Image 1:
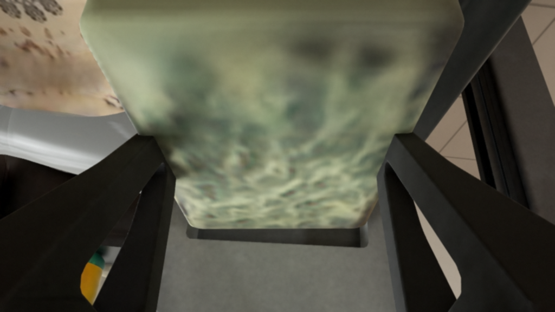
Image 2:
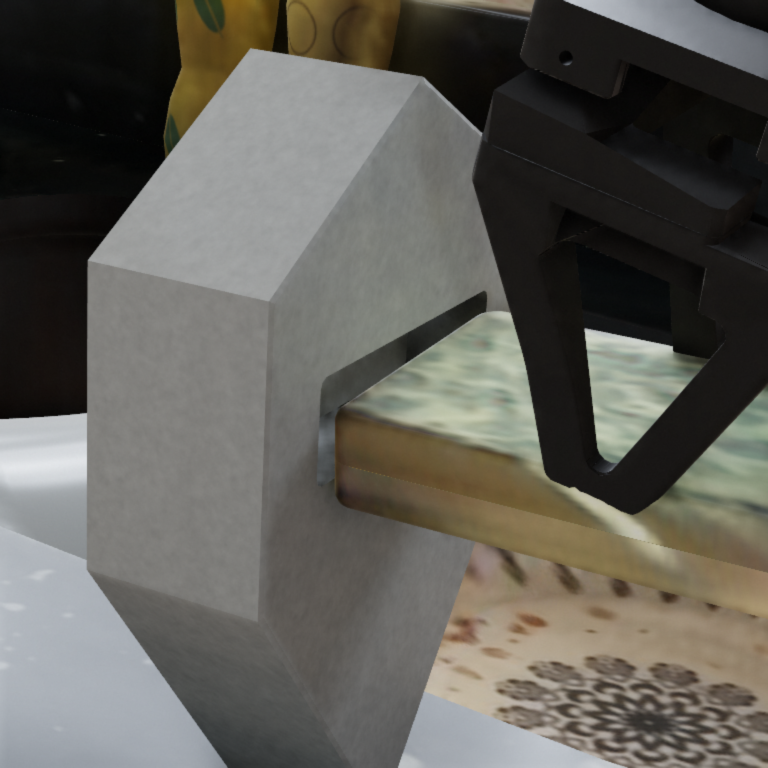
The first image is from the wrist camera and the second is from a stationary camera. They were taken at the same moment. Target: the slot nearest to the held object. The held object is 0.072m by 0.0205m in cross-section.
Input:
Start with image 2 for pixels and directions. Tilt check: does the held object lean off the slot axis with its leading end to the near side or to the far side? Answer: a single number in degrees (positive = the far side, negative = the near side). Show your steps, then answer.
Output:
If it were straight, the held object would be seen about 65° from end-on
It's seen about 64° from end-on
Its rear end leans 65 - 64 = 1° to the near side, so its leading end points to the far side
So: 1
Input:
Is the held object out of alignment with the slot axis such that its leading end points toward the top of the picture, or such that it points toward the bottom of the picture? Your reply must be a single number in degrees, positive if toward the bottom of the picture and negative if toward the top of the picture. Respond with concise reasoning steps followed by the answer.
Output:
Leading end at (409, 399)
50 mm back along its center line: (623, 449)
If it were straight, that would be at (624, 451)
The difference has a component of 1.7 px toward the top of the picture
At about 4.88 px/mm, that's 1.7 / 4.88 = 0.3 mm
Its rear end leans asin(0.3 / 50) = 0° that way
So: 0
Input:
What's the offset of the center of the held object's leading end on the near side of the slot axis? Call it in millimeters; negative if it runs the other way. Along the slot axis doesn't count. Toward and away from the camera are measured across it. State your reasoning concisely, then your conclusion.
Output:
Image 2: leading end at (409, 399), slot at (407, 383)
Image 1: leading end at (277, 207), slot at (277, 216)
Let g be the gap along the axis, d the offset away from image 2's camera, and s the offset downward in image 2
s ≈ 3.3 mm
In image 2 it looks 1.4 mm out along the axis: 0.9 g + 0.43 d = 1.4
In image 1 it looks 0.3 mm across the axis (right is positive): -0.87 d + 0.49 s = 0.3
Solving: g = 0.8 mm, d = 1.5 mm
So: -1.5
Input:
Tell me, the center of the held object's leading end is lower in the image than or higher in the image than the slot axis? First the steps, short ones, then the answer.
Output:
Leading end at (409, 399), slot at (407, 383)
Gap along the axis ≈ 0.8 mm
Pushed straight in, it lands at (406, 398)
Its miss has a component of 15.3 px toward the bottom of the picture
Scale that way ≈ 4.64 px/mm
Offset = 15.3 / 4.64 = 3.3 mm
So: lower
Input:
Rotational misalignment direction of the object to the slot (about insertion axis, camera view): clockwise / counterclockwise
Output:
counterclockwise
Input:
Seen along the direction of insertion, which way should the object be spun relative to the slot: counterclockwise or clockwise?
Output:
It should be spun clockwise.
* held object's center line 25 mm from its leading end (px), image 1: (276, 181)
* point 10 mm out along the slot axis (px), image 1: (277, 206)
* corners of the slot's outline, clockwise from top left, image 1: (194, 186), (365, 194), (368, 248), (184, 238)
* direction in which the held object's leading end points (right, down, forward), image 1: [0.01, 0.50, 0.87]
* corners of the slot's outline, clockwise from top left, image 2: (321, 380), (487, 288), (480, 385), (316, 490)
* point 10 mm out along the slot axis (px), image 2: (448, 392)
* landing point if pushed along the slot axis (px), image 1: (277, 208)
